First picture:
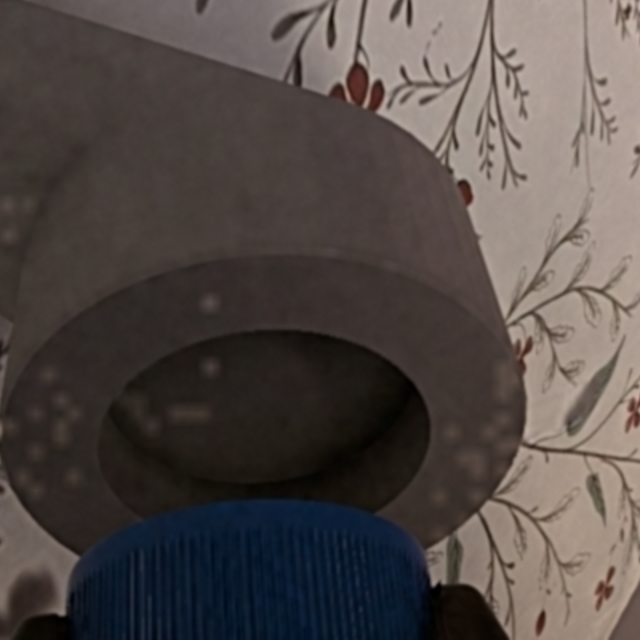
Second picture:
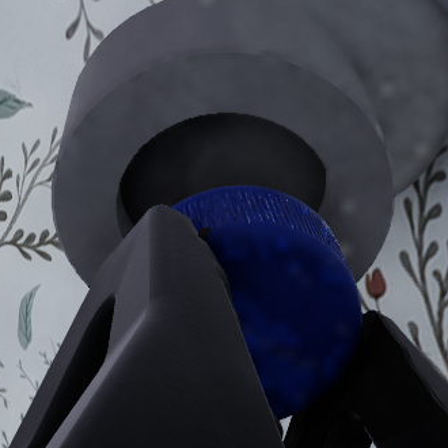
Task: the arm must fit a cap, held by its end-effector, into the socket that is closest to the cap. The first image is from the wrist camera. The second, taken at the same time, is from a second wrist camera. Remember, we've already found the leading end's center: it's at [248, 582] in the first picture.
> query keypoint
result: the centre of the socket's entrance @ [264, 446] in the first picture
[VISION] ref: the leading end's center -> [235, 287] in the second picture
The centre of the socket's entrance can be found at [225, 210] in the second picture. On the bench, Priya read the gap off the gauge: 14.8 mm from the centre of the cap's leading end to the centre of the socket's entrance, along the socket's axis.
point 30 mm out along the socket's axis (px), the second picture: [234, 344]
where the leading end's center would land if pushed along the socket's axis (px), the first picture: [239, 434]
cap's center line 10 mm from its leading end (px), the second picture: [246, 325]
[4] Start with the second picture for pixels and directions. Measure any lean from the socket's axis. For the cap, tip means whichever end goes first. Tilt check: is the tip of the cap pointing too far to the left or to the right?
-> left
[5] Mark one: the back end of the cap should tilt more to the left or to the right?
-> left
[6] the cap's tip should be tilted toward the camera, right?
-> yes
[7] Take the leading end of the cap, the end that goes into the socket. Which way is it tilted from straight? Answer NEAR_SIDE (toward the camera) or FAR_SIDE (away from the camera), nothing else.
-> FAR_SIDE
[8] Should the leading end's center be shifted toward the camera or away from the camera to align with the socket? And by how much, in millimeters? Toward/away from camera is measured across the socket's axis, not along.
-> toward, 3 mm
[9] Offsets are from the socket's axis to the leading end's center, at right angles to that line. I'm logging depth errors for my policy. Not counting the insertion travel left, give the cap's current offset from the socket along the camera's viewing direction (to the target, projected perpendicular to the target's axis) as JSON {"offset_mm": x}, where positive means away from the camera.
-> {"offset_mm": 3}
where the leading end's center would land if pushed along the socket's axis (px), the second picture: [230, 227]
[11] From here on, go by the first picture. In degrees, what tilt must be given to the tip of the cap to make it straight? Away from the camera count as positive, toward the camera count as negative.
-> +10°
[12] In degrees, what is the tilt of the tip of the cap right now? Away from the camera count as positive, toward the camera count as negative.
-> -10°
